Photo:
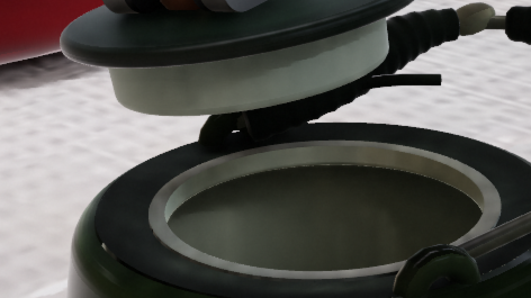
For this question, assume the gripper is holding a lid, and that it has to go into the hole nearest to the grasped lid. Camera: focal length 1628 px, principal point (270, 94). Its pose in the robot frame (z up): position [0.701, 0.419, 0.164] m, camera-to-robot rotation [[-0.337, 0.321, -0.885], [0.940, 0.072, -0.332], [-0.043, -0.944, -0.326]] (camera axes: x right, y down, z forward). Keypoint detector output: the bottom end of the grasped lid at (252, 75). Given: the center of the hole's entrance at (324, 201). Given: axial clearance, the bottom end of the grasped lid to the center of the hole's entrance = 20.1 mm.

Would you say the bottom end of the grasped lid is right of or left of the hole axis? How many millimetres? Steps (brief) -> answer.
Leading end at (252, 75), hole at (324, 201)
Gap along the axis ≈ 20.1 mm
Pushed straight in, it lands at (258, 184)
Its miss has a component of 65.1 px left
Scale that way ≈ 5.83 px/mm
Offset = 65.1 / 5.83 = 11.2 mm
So: Left, 11.2 mm
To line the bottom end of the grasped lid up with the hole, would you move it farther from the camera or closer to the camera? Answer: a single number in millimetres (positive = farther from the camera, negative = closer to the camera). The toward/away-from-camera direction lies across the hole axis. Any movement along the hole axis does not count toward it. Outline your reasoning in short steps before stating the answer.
Leading end at (252, 75), hole at (324, 201)
Gap along the axis ≈ 20.1 mm
Pushed straight in, it lands at (258, 184)
Its miss has a component of 19.1 px farther from the camera
Scale that way ≈ 2.23 px/mm
Offset = 19.1 / 2.23 = 8.6 mm
So: -8.6
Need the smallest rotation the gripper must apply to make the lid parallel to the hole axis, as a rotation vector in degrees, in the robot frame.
[-8, 2, 0]
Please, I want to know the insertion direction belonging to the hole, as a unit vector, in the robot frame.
[0.00, 0.00, -1.00]
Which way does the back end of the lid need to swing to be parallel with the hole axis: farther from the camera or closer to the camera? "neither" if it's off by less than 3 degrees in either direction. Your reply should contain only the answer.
Closer
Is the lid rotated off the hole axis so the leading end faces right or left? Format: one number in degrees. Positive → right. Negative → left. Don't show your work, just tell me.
7
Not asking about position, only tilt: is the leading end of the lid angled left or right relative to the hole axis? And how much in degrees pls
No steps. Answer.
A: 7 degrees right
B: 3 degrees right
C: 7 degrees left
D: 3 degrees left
A
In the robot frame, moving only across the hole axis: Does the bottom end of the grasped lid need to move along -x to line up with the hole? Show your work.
Move right ≈ 11.2 mm, along [-0.34, 0.94, 0.00]
Move farther from the camera ≈ -8.5 mm, along [-0.94, -0.34, 0.00]
x: 11.2 × -0.34 + -8.5 × -0.94 = 4.2 mm
So: No
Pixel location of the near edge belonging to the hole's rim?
(330, 269)
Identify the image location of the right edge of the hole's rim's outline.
(484, 194)
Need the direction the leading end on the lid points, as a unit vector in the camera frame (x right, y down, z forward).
[0.17, 0.95, 0.25]
